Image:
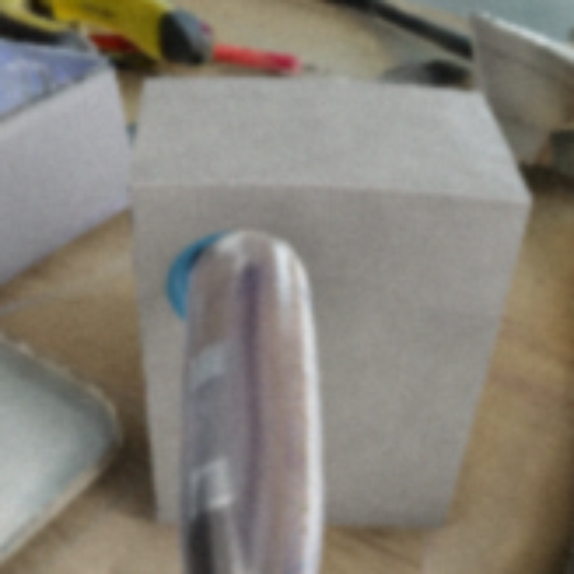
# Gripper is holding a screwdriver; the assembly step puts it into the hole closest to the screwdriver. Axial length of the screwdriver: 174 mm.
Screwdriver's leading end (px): (247, 267)
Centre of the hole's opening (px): (235, 287)
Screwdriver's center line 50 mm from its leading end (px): (251, 518)
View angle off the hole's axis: 35.6°
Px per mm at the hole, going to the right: 6.2
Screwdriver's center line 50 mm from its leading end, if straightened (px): (253, 517)
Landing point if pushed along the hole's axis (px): (246, 224)
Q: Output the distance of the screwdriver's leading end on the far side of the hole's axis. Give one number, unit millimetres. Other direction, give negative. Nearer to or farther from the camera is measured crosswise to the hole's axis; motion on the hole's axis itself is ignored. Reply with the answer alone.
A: -13
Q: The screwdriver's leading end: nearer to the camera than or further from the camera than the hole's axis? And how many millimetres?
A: Nearer, 13 mm
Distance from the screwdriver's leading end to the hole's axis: 13 mm
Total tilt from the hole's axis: 0.4°
